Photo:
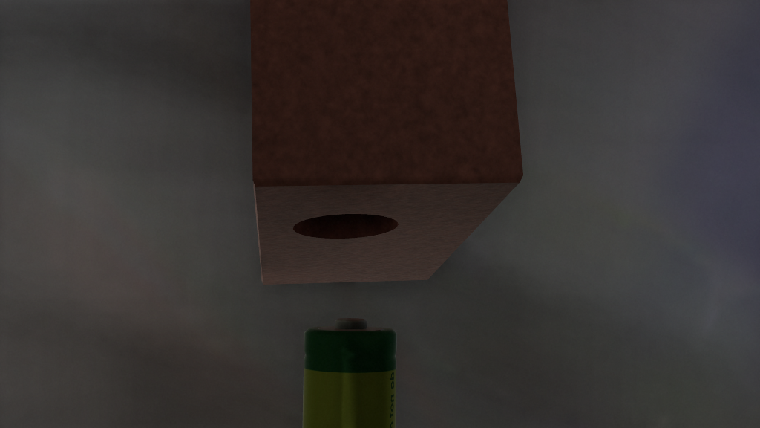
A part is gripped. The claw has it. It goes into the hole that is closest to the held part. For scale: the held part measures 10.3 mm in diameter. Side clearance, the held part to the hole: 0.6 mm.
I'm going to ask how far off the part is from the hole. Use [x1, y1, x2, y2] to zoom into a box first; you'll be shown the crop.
[170, 128, 470, 428]
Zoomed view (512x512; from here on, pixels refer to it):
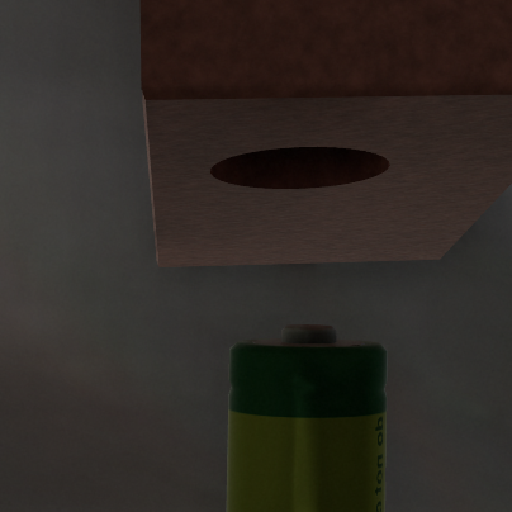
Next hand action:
Swing the part's tail end 3 degrees to the right and 11 degrees nearer to the camera, pivoting on its leading end. Move the part 4.8 mm nearer to the camera. Then guide it straight in.
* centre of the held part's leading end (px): (309, 325)
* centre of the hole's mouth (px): (300, 169)
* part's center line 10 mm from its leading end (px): (306, 480)
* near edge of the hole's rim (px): (299, 147)
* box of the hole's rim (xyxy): [210, 147, 389, 188]
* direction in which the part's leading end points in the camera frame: [0.02, -1.00, 0.06]
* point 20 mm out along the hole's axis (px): (313, 490)
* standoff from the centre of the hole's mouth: 9.4 mm
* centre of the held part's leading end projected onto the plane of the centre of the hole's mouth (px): (303, 185)
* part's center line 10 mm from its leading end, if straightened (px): (315, 482)
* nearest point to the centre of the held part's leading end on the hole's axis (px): (306, 315)
